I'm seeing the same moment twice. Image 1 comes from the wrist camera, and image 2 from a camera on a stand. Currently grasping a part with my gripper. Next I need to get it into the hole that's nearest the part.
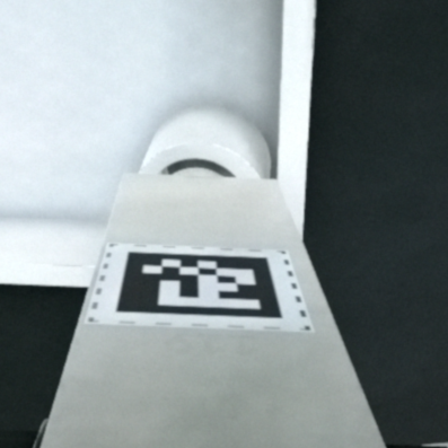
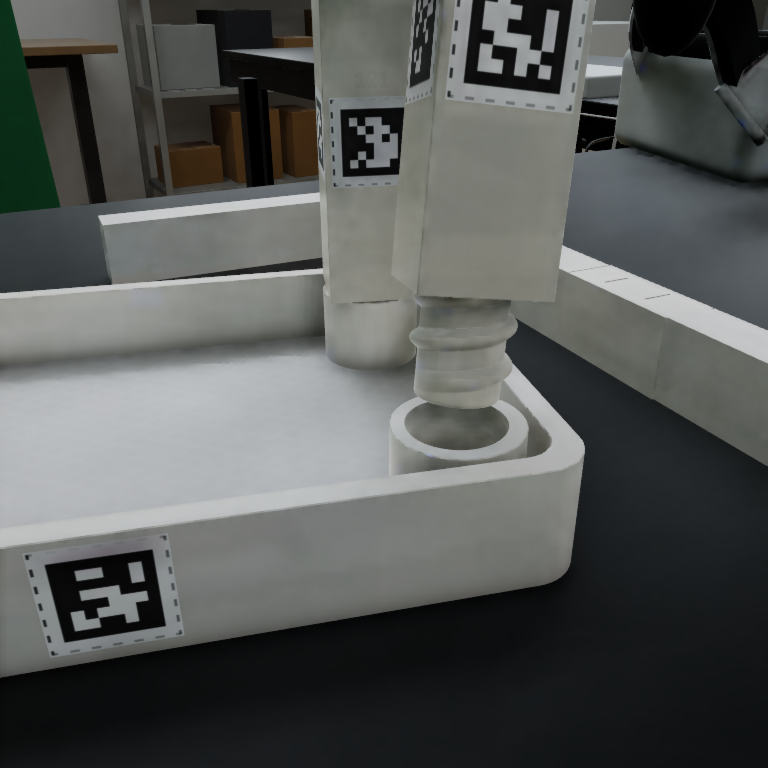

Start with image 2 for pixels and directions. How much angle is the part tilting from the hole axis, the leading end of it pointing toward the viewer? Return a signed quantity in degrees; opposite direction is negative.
11
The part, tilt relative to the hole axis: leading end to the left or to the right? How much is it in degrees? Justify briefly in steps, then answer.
Leading end at (455, 397)
50 mm back along its center line: (479, 177)
If it were straight, that would be at (464, 181)
The difference has a component of 15.1 px to the right
At about 4.74 px/mm, that's 15.1 / 4.74 = 3.2 mm
Its tail end leans asin(3.2 / 50) = 4° that way, so its leading end points to the left
So: 4° left
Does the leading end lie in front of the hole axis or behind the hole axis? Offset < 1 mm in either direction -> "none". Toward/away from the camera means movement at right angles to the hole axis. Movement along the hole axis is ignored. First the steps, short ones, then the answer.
Image 2: leading end at (455, 397), hole at (456, 422)
Image 1: leading end at (195, 208), hole at (197, 205)
Let g be the gap along the axis, d the offset away from image 2's camera, and s the offset to the right in image 2
s ≈ -0.4 mm
In image 2 it looks 5.9 mm out along the axis: 0.87 g + 0.49 d = 5.9
In image 1 it looks 0.9 mm out along the axis: 0.47 g - 0.88 d + 0.08 s = 0.9
Solving: g = 5.7 mm, d = 2.0 mm
So: Behind
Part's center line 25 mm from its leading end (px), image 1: (196, 246)
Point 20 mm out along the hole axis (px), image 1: (187, 247)
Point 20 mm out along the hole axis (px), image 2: (459, 344)
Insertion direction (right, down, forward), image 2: [0.01, 0.90, 0.45]
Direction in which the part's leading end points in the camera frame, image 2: [-0.08, 0.96, 0.27]
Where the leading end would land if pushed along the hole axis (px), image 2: (455, 418)
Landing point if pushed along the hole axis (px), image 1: (198, 197)
